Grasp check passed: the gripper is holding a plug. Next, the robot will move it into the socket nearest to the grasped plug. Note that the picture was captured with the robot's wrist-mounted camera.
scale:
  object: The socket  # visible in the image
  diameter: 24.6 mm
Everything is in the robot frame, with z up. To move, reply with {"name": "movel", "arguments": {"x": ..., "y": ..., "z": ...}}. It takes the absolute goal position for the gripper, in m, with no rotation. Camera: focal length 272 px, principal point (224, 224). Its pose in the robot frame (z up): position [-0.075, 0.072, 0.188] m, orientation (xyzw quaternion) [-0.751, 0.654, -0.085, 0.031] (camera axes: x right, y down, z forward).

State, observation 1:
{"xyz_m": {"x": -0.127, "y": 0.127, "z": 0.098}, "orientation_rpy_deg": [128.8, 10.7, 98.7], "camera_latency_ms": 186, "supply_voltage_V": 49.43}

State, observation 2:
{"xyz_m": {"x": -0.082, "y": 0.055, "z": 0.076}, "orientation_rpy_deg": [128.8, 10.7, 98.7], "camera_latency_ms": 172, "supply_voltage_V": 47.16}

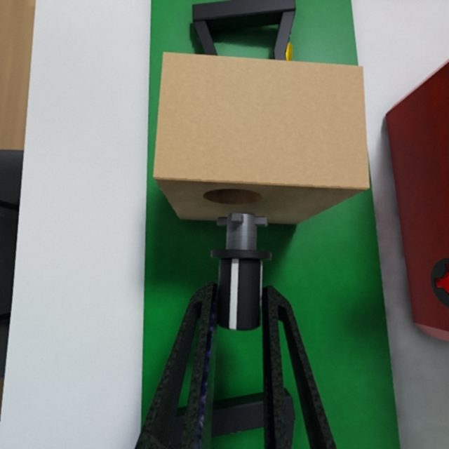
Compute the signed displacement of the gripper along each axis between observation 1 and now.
{"x": 0.045, "y": -0.072, "z": -0.022}
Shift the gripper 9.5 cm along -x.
{"name": "movel", "arguments": {"x": -0.177, "y": 0.055, "z": 0.076}}
